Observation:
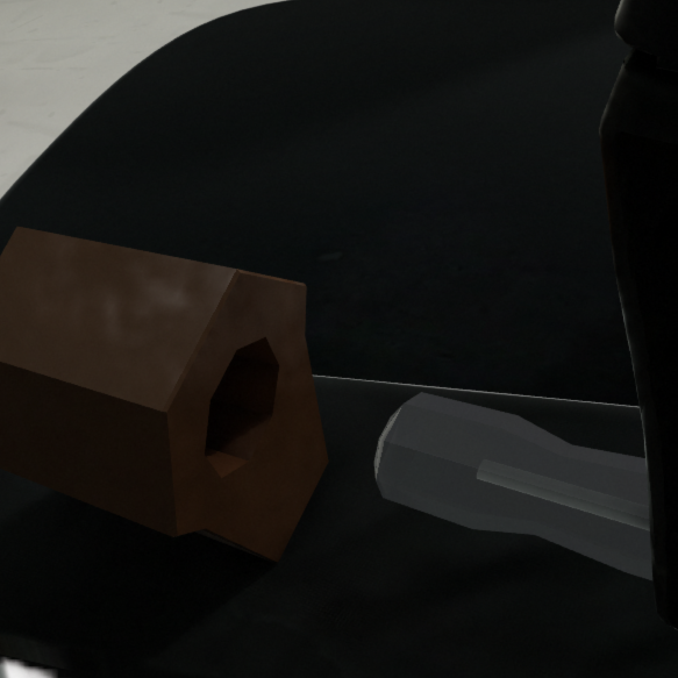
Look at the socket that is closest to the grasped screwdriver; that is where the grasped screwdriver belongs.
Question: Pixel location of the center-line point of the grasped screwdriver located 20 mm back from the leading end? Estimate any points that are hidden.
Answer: [523, 481]
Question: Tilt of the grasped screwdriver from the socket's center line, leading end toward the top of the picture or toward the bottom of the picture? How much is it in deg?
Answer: Up, 0.6 degrees
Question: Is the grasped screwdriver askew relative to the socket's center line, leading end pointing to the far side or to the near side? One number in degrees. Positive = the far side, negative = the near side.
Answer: +1.2
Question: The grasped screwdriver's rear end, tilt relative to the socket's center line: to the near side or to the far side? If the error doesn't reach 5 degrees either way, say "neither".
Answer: neither
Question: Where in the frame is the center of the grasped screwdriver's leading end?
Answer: [389, 441]
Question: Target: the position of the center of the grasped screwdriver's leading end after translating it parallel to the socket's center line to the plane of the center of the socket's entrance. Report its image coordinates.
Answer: [259, 405]
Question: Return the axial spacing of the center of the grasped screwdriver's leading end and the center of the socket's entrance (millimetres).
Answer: 22.7 mm
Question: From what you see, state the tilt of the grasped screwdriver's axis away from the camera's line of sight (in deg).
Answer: 71.9 degrees
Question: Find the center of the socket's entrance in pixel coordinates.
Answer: [243, 408]
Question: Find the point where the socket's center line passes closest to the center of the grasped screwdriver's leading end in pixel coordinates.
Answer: [375, 447]
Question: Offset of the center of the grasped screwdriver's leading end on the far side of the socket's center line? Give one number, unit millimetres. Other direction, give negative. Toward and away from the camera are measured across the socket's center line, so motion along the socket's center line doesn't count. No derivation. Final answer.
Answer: +5.5
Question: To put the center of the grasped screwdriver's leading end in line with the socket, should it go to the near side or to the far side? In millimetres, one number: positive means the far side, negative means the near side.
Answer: -5.5
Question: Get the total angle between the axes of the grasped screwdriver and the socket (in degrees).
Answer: 1.3 degrees
